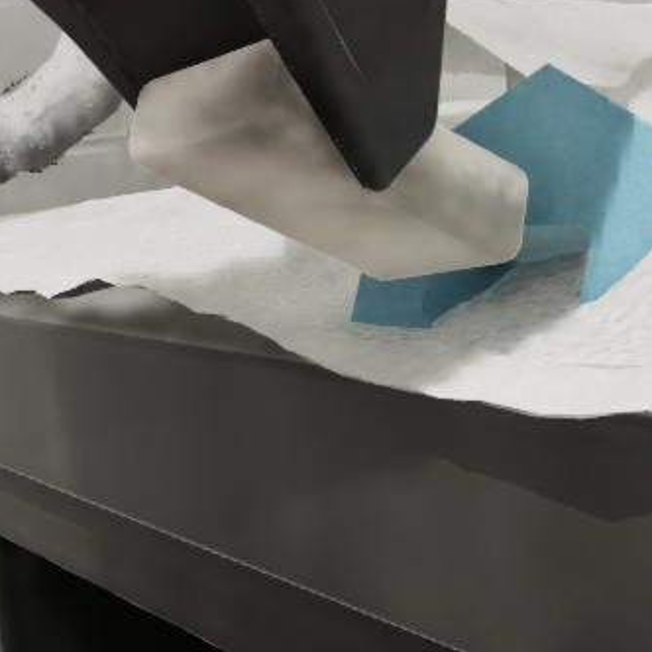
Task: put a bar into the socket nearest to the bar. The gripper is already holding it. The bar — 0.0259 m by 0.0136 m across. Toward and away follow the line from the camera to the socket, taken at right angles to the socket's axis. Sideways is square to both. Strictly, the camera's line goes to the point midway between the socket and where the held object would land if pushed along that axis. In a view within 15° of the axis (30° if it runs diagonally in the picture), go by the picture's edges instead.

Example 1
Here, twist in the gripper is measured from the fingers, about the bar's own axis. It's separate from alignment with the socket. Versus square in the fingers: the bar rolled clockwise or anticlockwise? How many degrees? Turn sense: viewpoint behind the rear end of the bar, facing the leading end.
anticlockwise, 6.7°
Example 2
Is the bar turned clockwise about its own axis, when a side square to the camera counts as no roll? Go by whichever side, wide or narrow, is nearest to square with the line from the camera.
no
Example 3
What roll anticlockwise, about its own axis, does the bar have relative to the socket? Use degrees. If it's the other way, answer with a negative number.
7.2
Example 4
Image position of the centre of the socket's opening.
(501,277)
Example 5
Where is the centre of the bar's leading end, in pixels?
(457,230)
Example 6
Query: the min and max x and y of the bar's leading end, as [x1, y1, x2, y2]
[385, 173, 535, 283]
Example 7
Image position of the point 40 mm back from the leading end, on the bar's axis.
(247,122)
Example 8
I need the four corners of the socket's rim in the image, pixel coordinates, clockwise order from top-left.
(438,227), (594,224), (573,334), (417,325)
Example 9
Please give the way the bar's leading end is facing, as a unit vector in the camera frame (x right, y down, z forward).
[0.68, 0.24, 0.69]
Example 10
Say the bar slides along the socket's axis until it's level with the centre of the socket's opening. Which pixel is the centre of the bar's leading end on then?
(506,255)
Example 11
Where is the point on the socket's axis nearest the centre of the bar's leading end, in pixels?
(453,253)
